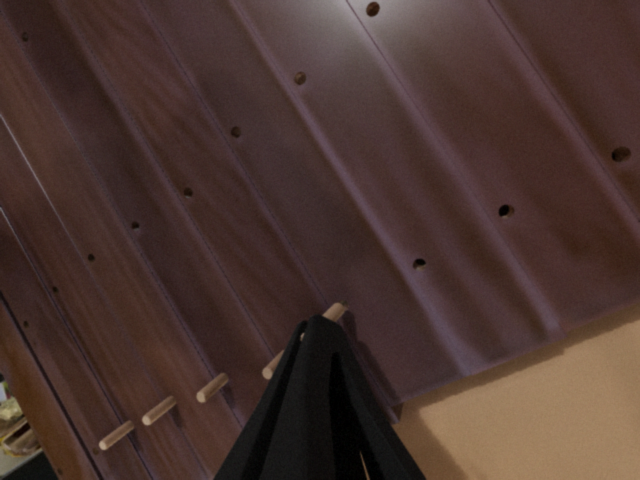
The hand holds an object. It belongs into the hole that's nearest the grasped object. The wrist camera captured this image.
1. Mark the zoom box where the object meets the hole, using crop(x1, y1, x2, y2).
crop(290, 250, 390, 350)
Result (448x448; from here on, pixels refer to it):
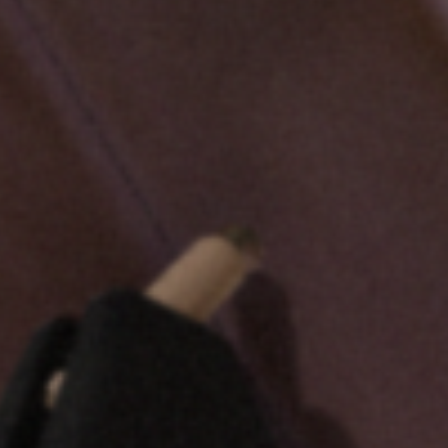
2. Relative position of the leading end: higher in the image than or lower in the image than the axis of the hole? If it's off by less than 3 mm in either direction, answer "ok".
ok
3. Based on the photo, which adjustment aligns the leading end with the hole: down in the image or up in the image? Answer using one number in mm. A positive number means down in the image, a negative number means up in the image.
1.5
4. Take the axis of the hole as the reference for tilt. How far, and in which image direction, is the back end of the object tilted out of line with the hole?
7.4° to the left
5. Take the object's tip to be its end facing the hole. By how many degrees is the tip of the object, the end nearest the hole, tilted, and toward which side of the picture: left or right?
7.4° to the right
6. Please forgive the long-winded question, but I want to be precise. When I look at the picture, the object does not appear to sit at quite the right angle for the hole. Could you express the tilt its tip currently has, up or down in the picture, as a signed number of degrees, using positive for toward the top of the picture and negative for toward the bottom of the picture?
+6.0°
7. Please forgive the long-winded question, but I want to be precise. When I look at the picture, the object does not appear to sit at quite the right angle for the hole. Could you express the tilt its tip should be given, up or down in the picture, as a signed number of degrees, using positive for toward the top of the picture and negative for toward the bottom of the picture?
-6.0°
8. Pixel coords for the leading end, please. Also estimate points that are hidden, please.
(220, 260)
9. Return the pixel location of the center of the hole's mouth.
(237, 249)
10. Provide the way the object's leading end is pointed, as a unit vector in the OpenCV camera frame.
[0.44, -0.23, 0.87]
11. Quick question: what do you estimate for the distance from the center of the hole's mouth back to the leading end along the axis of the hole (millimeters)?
8.2 mm
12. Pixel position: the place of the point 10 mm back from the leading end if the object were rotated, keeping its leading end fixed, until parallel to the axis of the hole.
(190, 295)
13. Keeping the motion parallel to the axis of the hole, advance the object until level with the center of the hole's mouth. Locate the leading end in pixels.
(243, 235)
